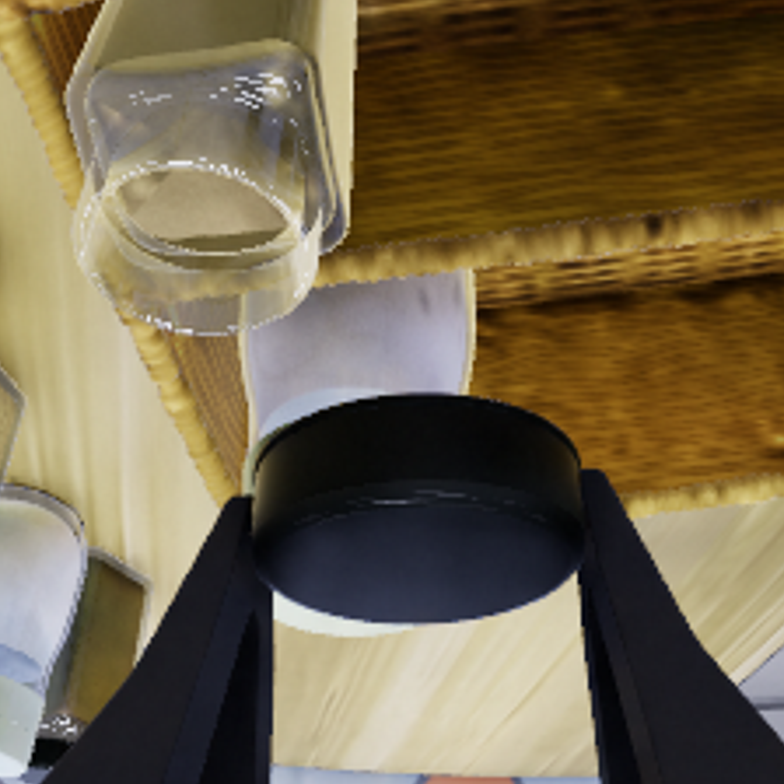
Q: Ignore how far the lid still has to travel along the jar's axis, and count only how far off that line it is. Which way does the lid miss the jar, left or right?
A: right
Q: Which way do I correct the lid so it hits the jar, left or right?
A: left
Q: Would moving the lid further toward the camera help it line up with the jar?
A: Yes
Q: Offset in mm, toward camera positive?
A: -7.0 mm
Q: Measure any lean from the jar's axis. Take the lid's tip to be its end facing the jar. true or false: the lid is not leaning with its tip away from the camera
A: true
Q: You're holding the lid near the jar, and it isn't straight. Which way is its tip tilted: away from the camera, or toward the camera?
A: toward
